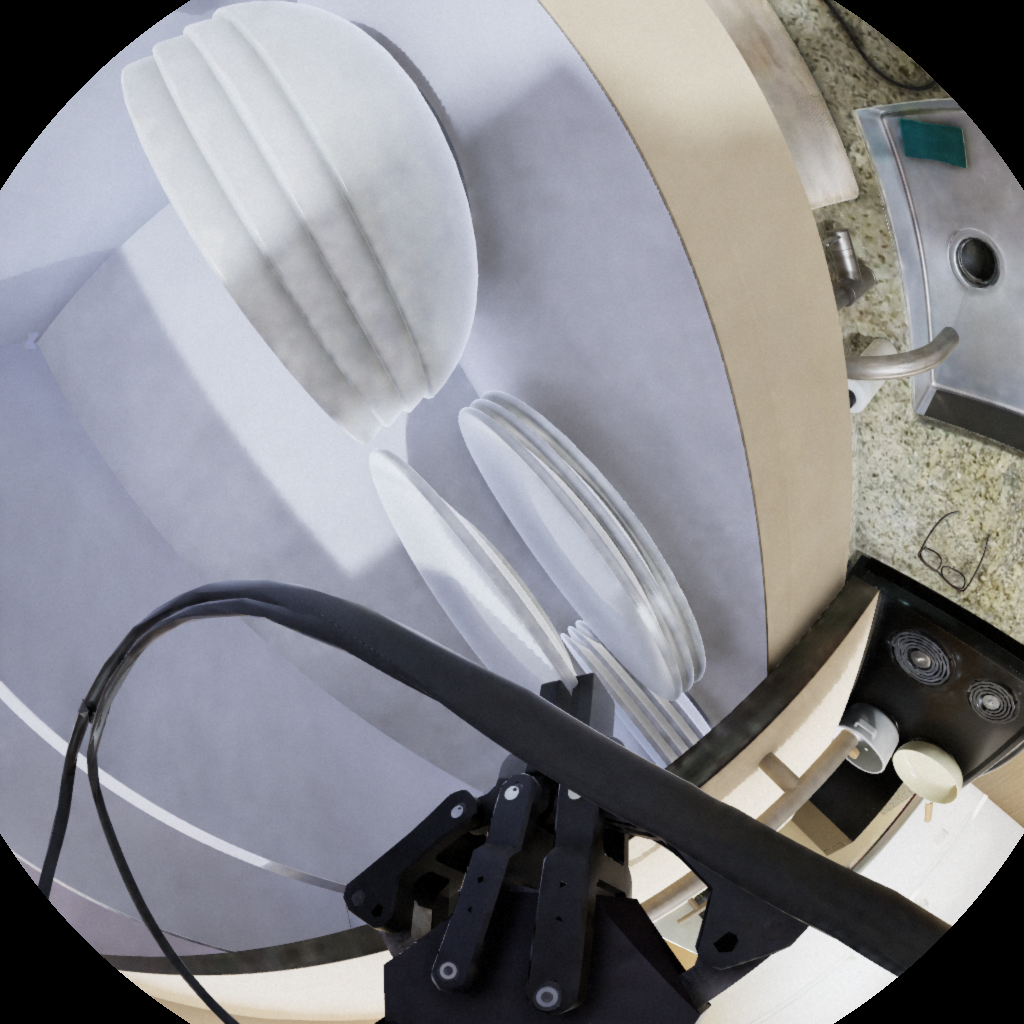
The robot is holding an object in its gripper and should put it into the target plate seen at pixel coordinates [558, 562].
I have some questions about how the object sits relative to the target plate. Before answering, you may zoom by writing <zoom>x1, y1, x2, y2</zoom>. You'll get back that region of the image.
<zoom>300, 280, 900, 880</zoom>
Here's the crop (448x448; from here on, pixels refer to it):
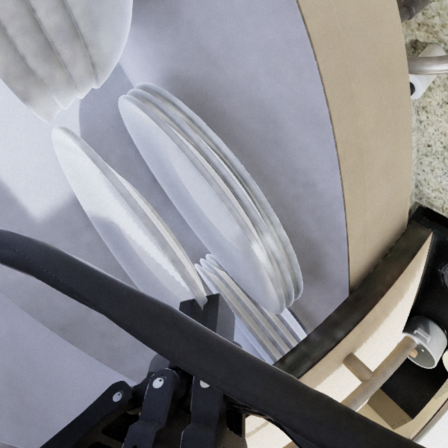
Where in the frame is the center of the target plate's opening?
(193, 210)
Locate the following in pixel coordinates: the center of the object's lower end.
(150, 240)
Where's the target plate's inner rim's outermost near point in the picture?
(215, 195)
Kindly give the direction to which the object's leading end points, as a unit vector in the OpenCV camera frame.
[0.78, -0.52, 0.34]
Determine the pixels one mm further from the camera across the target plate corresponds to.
0.2
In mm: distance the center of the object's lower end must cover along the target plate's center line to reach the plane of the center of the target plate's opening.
42.7 mm
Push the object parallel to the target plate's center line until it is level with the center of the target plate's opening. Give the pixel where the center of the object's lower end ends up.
(194, 208)
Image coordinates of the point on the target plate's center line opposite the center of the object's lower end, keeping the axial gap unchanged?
(151, 241)
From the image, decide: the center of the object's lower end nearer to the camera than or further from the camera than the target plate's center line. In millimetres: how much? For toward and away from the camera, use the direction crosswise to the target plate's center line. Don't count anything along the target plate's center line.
Unclear from this view: somewhere between 29.0 mm nearer and 3.0 mm nearer. A closer look or another angle would help.
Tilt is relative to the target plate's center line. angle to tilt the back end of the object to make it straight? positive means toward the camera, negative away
-14°
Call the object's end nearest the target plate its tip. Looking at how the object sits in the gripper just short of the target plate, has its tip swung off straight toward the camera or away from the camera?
Its tip has swung 14° away from the camera.
